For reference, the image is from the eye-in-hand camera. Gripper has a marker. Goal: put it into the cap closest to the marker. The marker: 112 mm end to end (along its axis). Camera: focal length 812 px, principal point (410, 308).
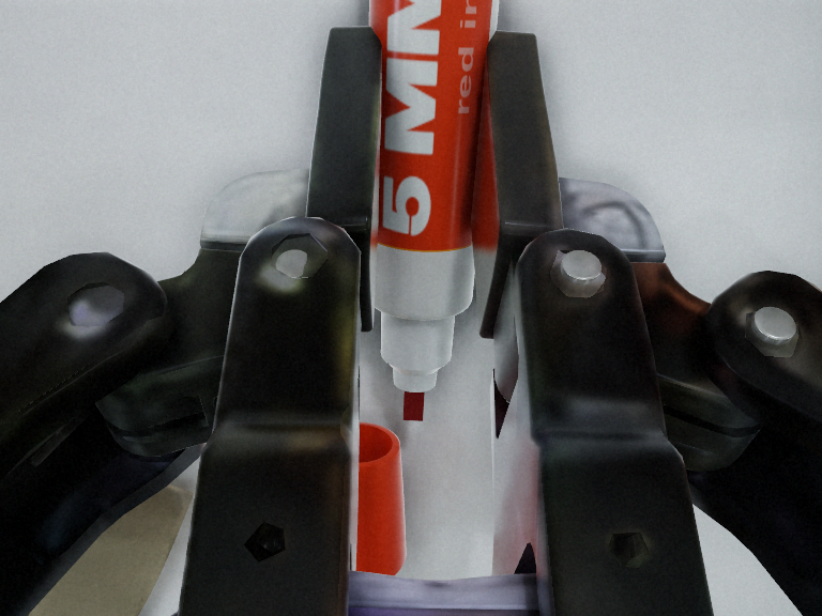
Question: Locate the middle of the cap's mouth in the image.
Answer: (356, 443)
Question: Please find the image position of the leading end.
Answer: (413, 415)
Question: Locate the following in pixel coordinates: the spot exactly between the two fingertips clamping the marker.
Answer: (428, 87)
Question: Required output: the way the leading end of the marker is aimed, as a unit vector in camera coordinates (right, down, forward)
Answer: [-0.04, 0.92, 0.39]
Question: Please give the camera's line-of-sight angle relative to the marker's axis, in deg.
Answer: 60°
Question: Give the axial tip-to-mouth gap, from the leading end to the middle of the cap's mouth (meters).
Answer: 0.007 m
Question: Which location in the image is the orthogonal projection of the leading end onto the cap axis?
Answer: (357, 406)
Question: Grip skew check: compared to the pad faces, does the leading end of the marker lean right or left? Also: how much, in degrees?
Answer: 0°
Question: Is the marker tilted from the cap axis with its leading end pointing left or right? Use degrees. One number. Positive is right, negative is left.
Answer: 0
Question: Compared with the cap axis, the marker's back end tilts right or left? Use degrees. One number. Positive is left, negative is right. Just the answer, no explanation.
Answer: 0
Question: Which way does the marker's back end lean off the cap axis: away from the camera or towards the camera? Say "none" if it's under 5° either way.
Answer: none
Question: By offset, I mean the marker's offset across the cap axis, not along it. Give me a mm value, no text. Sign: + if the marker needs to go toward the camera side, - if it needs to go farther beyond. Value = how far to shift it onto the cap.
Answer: -3
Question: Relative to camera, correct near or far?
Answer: Far
